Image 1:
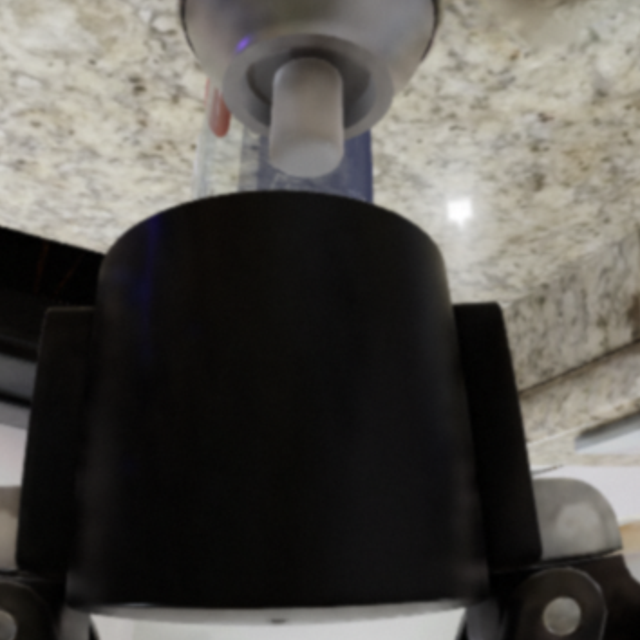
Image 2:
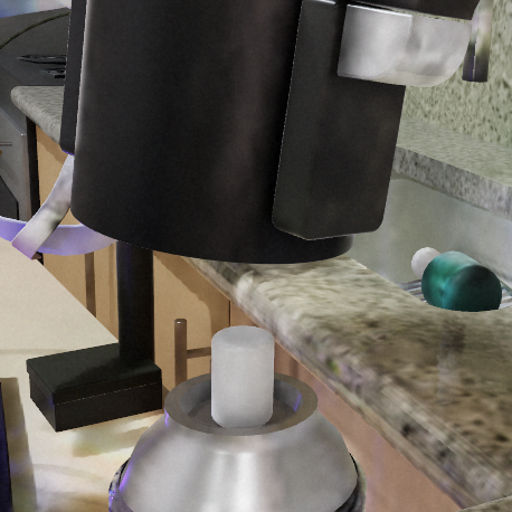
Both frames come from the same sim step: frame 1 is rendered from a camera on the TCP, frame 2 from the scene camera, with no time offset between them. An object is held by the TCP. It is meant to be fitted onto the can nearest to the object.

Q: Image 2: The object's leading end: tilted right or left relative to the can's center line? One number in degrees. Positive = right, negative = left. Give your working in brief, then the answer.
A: Leading end at (217, 222)
30 mm back along its center line: (237, 61)
If it were straight, that would be at (218, 59)
The difference has a component of 19.9 px right
At about 5.76 px/mm, that's 19.9 / 5.76 = 3.5 mm
Its rear end leans asin(3.5 / 30) = 7° that way, so its leading end points left
So: -7
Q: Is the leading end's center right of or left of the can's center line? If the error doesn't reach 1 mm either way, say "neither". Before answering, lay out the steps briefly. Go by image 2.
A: Leading end at (217, 222), can at (243, 334)
Gap along the axis ≈ 22.2 mm
Pushed straight on, it lands at (216, 333)
Its miss has a component of 26.5 px left
Scale that way ≈ 5.26 px/mm
Offset = 26.5 / 5.26 = 5.0 mm
So: left
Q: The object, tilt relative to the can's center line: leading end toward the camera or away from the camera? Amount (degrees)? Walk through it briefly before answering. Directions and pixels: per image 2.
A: If it were straight, the object would be seen about 75° from end-on
It's seen about 76° from end-on
Its rear end leans 76 - 75 = 1° away from the camera, so its leading end points toward the camera
So: toward, 1°
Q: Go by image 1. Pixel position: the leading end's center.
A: (272, 292)
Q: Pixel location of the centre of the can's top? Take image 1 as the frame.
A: (305, 160)
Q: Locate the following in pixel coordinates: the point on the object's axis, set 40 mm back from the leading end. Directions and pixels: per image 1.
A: (277, 563)
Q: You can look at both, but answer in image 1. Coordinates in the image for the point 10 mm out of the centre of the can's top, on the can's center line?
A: (304, 213)
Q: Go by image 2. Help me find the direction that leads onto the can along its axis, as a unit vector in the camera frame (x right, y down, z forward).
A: [-0.07, 0.95, 0.29]
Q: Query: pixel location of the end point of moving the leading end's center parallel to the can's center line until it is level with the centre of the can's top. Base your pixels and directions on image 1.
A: (279, 169)
